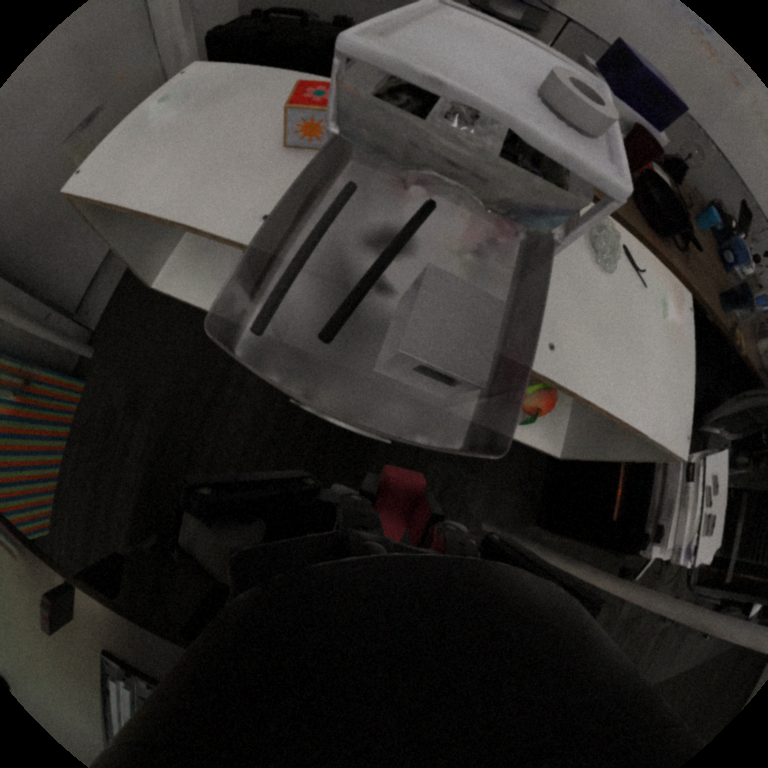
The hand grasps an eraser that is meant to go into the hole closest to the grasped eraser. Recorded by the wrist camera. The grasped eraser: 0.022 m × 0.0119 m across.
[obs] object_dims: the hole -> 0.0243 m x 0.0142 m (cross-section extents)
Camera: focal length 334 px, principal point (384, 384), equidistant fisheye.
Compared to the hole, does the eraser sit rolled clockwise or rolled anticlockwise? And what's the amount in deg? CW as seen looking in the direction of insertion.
2.1° anticlockwise
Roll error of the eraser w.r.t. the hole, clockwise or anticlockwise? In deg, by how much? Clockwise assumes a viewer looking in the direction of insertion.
2.1° anticlockwise
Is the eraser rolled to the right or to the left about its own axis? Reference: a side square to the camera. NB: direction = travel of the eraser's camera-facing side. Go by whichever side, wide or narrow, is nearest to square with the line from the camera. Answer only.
right
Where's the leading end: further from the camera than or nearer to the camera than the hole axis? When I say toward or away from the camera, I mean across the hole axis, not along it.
further
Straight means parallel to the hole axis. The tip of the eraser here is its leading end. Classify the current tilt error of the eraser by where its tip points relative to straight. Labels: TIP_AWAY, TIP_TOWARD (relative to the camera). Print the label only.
TIP_TOWARD
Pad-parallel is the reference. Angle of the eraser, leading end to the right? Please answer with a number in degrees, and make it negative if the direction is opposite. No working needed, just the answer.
0.1
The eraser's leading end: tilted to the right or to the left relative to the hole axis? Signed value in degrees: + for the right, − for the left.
3.3
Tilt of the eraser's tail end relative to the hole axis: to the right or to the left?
left
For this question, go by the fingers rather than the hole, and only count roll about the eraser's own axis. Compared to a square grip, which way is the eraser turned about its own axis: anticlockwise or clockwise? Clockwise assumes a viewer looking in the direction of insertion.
clockwise
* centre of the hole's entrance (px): (437, 376)
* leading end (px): (406, 473)
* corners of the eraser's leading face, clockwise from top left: (384, 462), (424, 472), (428, 483), (386, 473)
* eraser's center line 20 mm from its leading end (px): (392, 504)
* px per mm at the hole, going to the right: 2.0
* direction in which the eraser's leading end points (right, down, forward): [0.32, -0.92, -0.23]
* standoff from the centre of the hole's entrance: 50.3 mm
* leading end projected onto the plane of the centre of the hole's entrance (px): (436, 380)
